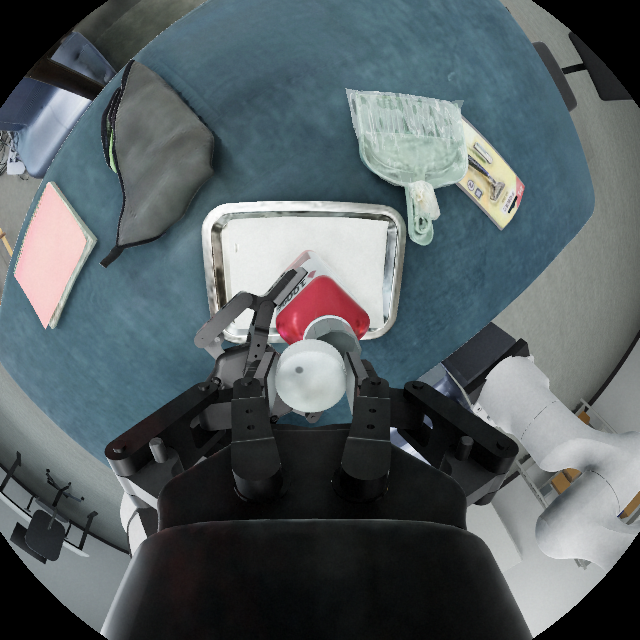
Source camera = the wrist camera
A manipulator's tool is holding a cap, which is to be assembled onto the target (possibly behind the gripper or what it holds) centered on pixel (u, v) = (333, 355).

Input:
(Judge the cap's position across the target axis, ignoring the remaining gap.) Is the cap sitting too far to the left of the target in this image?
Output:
Yes
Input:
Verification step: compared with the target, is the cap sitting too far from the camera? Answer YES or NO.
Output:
YES
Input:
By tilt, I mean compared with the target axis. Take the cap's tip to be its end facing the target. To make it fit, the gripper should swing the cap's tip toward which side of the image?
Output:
Left
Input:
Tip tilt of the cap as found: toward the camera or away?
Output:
As found, the tip is tilted 7.4° away from the camera.
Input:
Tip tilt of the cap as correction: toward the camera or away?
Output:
As correction, the tip should be tilted 7.4° toward the camera.
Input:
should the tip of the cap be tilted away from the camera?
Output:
no
